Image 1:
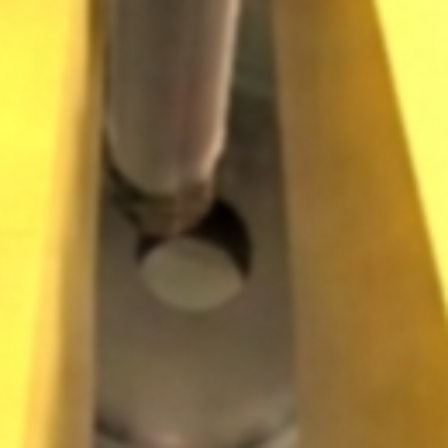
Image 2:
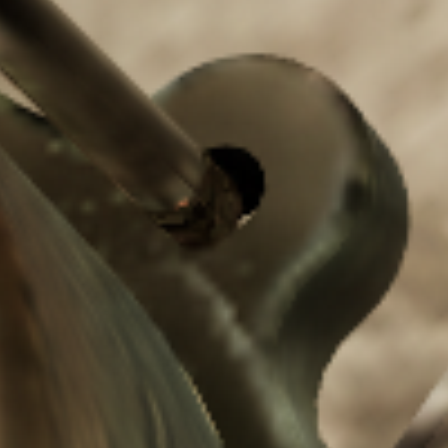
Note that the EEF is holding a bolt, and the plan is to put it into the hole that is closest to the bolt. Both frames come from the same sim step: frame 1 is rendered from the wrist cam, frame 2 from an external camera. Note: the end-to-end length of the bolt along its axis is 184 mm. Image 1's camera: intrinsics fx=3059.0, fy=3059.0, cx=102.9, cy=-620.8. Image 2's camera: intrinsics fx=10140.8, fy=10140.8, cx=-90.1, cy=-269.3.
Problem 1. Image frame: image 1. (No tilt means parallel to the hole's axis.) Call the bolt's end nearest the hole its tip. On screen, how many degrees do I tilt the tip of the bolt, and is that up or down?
3°, up
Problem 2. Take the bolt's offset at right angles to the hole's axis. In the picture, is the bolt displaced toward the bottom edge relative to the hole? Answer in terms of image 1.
No
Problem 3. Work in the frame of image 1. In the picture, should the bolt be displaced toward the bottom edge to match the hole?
Yes
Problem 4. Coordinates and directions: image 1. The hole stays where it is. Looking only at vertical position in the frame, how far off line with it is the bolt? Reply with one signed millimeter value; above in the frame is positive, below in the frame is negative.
+2.4 mm
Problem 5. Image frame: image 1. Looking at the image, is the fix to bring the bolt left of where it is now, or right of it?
The fix is to bring it right.
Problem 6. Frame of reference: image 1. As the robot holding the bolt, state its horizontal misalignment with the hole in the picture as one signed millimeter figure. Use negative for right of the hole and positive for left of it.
+1.6 mm
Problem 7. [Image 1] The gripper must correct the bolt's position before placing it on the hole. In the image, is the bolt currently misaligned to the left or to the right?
To the left
